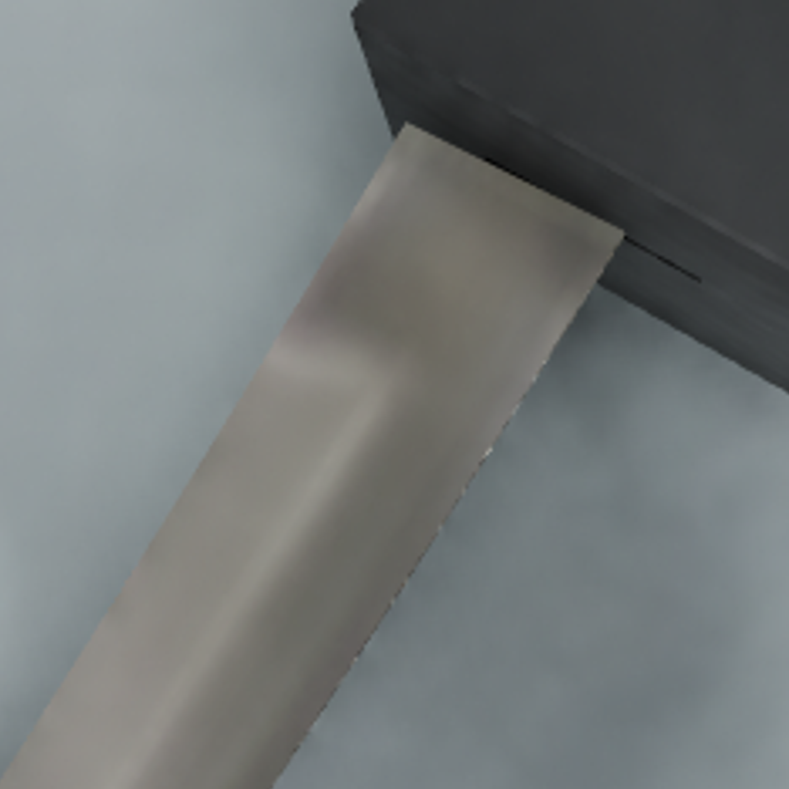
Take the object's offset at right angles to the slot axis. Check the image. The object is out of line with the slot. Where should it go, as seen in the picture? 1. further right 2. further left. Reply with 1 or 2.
1

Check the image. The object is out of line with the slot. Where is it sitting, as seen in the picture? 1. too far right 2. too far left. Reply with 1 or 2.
2

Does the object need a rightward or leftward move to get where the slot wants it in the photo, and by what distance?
Rightward, 9 mm

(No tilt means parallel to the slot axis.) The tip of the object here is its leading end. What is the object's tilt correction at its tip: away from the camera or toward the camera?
The tip needs 2° away from the camera.

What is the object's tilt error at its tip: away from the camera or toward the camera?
The tip is off by 2° toward the camera.
